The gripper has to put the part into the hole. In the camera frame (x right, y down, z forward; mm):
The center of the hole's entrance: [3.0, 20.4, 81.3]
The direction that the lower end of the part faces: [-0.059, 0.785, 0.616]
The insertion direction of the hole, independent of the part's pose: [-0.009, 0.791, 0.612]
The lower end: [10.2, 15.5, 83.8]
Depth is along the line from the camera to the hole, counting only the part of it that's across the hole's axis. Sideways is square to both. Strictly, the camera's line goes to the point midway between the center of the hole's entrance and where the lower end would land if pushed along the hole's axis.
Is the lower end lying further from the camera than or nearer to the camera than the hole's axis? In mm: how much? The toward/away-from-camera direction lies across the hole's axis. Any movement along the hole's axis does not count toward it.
further, 5.9 mm

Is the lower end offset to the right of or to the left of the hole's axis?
right

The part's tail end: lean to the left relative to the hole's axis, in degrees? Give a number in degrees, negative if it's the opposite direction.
-3
